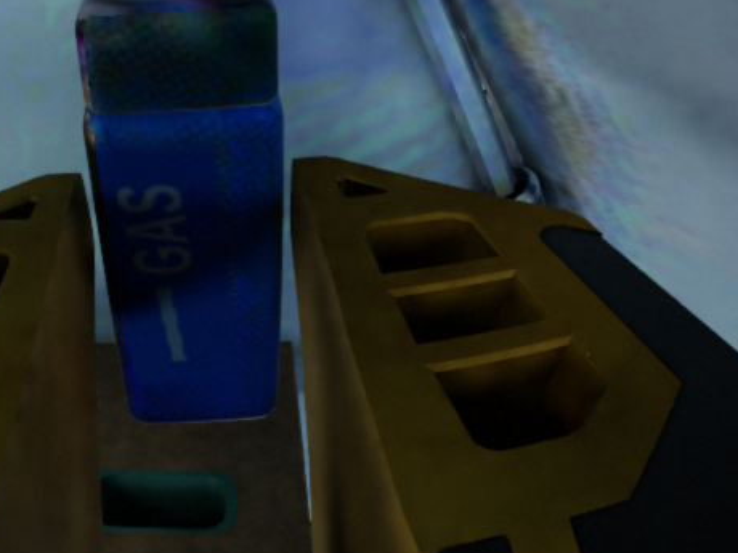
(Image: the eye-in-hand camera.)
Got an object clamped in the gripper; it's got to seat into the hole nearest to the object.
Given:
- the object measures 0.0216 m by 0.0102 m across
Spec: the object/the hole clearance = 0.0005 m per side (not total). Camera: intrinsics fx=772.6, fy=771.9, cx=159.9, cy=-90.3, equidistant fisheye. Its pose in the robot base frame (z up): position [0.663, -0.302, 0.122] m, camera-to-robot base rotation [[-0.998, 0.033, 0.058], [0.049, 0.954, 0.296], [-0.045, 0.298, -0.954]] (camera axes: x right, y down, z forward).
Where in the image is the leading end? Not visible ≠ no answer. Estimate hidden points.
x=202, y=403
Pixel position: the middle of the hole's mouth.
x=158, y=501
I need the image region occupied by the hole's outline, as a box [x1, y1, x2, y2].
[91, 474, 225, 528]
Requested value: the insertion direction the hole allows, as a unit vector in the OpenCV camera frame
[0.05, 0.95, 0.30]
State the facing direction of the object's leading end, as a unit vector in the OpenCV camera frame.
[0.07, 0.95, 0.29]
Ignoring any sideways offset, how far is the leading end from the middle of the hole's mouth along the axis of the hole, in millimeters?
27.7 mm
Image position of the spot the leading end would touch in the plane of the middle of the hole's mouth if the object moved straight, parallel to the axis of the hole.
x=204, y=490
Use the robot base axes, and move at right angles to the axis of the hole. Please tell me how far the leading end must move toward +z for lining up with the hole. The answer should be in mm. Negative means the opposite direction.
+2.4
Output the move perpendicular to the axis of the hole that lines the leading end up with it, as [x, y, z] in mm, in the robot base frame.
[7.7, 0.0, 2.4]
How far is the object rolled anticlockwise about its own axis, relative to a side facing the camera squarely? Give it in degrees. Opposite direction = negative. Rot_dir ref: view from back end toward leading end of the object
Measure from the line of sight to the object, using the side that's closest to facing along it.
-1
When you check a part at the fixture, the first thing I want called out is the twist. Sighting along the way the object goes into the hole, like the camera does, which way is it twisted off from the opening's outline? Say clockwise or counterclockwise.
counterclockwise
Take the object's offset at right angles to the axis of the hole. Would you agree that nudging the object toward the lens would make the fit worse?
No
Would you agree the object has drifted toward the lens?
No
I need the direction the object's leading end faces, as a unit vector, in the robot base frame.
[-0.02, 1.00, 0.00]
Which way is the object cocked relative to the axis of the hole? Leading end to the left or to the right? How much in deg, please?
1° right
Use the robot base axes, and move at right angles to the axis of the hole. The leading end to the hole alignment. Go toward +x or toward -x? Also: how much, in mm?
7.7 mm +x
